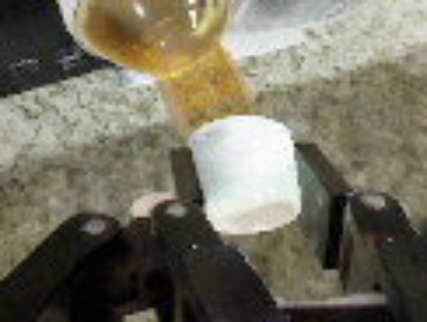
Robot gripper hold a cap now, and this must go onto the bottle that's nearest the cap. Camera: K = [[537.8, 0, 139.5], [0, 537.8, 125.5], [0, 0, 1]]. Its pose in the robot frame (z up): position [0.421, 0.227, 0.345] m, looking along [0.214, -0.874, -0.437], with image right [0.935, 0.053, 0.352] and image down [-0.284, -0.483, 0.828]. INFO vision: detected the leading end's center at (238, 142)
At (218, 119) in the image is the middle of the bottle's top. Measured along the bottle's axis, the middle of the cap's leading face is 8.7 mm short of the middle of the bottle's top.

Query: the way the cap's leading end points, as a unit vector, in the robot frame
[0.37, -0.04, -0.93]
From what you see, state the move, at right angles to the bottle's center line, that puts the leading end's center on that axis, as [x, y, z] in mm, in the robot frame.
[-3.3, 1.5, 0.0]
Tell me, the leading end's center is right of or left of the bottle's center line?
Right
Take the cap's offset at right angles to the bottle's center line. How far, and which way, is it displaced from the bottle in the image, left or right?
2.4 mm right
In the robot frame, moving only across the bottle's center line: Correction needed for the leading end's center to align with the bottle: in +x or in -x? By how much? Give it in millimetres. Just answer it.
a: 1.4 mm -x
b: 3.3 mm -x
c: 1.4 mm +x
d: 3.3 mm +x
b
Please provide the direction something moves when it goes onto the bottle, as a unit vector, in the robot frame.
[0.00, 0.00, -1.00]
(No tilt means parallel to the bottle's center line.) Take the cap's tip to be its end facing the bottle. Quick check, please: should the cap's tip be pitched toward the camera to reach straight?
Yes
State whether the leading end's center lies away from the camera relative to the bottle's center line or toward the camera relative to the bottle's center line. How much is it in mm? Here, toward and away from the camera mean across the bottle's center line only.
Unclear from this view: somewhere between 2.0 mm toward and 11.0 mm away. A closer look or another angle would help.
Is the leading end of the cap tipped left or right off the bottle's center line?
Right
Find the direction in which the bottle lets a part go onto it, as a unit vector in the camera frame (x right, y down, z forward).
[-0.35, -0.83, 0.44]
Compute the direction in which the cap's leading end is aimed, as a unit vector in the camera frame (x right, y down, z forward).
[0.02, -0.85, 0.52]
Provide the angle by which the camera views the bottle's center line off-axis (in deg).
67 degrees
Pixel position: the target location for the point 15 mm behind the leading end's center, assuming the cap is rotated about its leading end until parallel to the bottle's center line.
(259, 184)
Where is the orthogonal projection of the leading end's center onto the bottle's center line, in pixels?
(229, 143)
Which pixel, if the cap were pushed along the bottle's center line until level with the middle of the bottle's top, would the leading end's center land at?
(226, 119)
